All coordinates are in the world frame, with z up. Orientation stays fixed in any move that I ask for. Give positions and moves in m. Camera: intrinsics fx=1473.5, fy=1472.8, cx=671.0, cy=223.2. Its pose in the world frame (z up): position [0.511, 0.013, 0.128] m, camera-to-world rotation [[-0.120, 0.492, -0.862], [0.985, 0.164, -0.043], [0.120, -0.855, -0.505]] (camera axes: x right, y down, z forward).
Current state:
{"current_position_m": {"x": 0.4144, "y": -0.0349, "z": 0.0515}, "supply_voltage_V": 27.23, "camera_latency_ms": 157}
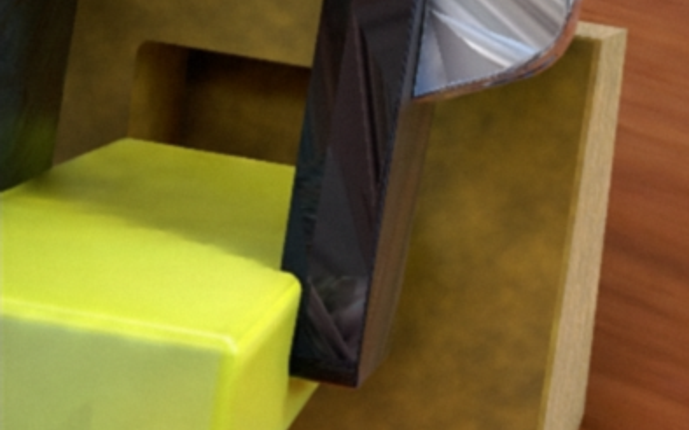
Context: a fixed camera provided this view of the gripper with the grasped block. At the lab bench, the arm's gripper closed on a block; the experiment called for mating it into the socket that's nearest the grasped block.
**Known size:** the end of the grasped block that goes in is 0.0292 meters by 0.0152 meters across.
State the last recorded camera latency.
157 ms
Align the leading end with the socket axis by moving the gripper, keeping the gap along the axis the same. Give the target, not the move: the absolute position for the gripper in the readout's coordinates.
{"x": 0.4117, "y": -0.0347, "z": 0.0590}
